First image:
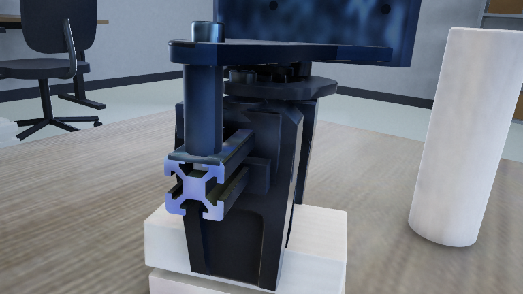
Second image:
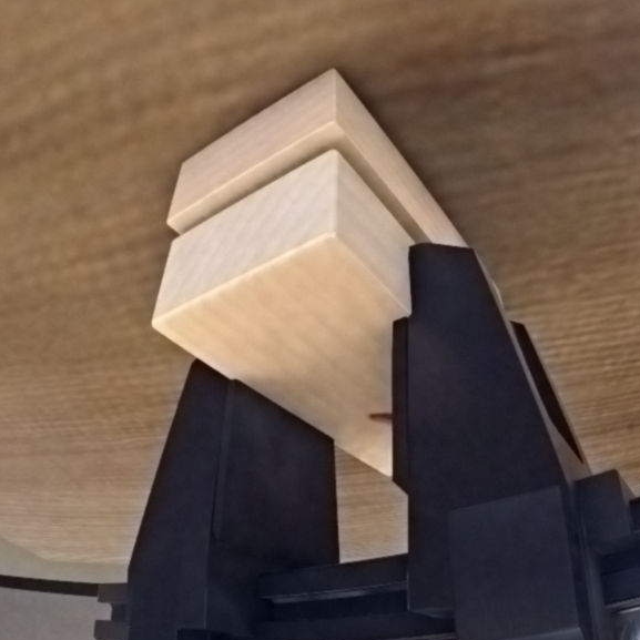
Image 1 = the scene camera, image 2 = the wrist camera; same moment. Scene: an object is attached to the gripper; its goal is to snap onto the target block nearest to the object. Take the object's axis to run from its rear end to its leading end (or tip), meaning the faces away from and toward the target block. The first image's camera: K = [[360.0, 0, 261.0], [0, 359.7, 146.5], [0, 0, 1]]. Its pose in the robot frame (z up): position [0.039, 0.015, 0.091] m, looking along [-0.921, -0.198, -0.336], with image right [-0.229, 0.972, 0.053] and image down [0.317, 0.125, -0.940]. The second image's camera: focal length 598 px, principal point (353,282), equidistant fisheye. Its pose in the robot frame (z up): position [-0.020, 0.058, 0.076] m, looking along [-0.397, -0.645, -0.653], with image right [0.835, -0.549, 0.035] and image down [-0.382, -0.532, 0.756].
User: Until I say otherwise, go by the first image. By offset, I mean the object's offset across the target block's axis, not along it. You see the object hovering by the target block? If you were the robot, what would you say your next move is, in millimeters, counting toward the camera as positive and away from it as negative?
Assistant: +1.0 mm
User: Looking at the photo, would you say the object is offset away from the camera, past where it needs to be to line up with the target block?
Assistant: Yes
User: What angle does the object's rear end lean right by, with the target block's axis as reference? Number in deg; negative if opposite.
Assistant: +0.9
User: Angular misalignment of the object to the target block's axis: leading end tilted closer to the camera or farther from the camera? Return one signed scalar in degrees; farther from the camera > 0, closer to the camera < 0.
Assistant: -1.1
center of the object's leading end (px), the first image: (248,257)
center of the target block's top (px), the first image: (253,264)
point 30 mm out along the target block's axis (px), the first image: (257,182)
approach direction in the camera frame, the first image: [-0.05, 0.94, 0.34]
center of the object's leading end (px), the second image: (366,310)
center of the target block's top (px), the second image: (363,294)
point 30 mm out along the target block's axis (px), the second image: (373,467)
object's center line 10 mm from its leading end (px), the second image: (368,362)
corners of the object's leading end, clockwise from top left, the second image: (170,239), (334,144), (516,363), (385,408)
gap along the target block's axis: 1.9 mm
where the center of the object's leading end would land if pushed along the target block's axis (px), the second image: (366,301)
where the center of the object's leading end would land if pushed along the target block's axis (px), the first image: (248,262)
